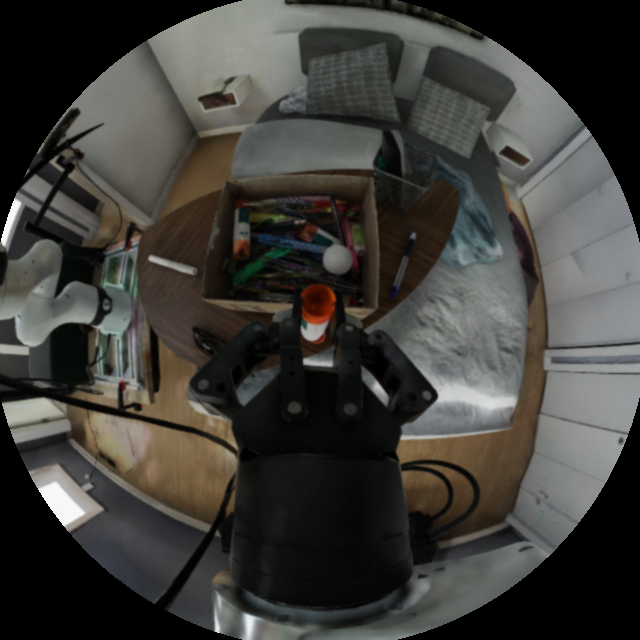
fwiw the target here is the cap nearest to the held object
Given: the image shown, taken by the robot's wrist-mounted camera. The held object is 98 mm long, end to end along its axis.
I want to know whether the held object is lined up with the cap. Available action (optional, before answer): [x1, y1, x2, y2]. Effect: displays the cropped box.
[260, 260, 360, 360]
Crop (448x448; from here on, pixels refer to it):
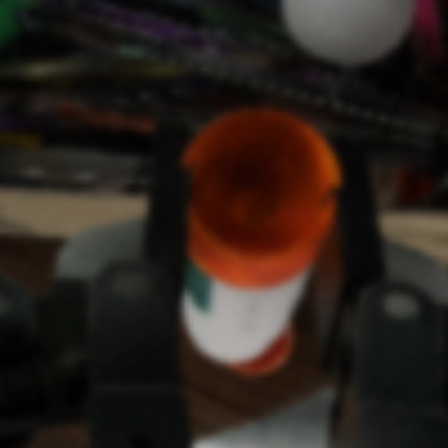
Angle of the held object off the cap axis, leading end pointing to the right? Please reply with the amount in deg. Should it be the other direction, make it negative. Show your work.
Leading end at [232, 316]
50 mm back along its center line: [243, 263]
If it were straight, that would be at [213, 301]
The difference has a component of 29.6 px to the right
At about 4.86 px/mm, that's 29.6 / 4.86 = 6.1 mm
Its rear end leans asin(6.1 / 50) = 7° that way, so its leading end points to the left
Final answer: -7
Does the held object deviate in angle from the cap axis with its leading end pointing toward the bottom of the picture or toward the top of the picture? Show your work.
Leading end at [232, 316]
50 mm back along its center line: [243, 263]
If it were straight, that would be at [213, 301]
The difference has a component of 38.2 px toward the top of the picture
At about 4.86 px/mm, that's 38.2 / 4.86 = 7.9 mm
Its rear end leans asin(7.9 / 50) = 9° that way, so its leading end points toward the bottom of the picture
Final answer: Down
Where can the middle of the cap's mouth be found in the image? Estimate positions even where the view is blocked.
[252, 334]
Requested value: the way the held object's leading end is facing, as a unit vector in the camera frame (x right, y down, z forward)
[-0.08, 0.27, 0.96]
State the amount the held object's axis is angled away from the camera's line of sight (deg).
13
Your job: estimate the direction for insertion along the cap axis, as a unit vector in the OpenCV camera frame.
[0.04, 0.11, 0.99]
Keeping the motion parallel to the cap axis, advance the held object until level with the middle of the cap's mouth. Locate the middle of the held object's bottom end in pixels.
[253, 332]
